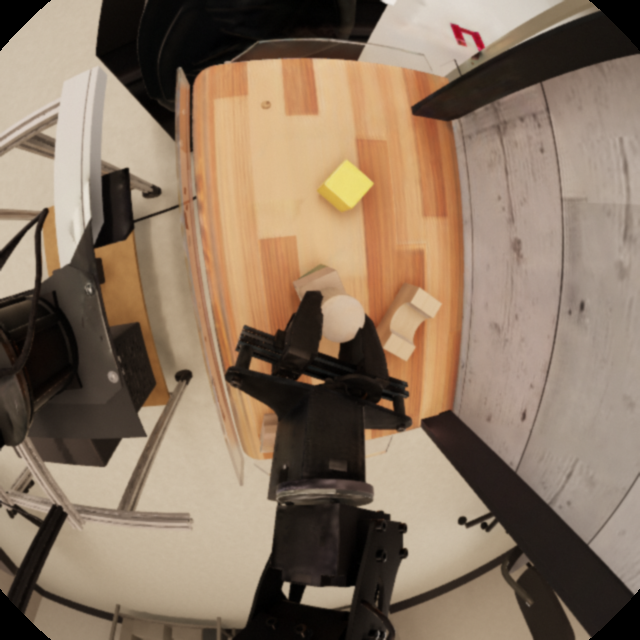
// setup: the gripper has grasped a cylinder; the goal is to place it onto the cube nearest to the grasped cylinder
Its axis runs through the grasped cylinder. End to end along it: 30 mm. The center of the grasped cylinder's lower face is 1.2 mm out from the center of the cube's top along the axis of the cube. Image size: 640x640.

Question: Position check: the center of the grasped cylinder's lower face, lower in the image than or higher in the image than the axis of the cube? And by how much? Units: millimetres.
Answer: Lower, 6 mm
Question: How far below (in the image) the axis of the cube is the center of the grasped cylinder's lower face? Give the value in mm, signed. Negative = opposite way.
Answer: 6
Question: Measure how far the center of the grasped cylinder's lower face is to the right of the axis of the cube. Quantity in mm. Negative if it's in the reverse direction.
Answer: 2
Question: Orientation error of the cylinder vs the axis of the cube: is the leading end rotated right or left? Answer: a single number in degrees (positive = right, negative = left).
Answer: -1
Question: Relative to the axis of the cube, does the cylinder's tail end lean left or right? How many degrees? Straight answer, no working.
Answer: Right, 1°
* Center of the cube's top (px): [325, 299]
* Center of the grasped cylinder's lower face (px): [329, 307]
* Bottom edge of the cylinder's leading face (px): [329, 328]
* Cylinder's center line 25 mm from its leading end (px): [339, 317]
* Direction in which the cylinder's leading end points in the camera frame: [-0.19, -0.26, 0.95]
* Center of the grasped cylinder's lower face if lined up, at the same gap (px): [326, 299]
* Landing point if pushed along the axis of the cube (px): [329, 307]
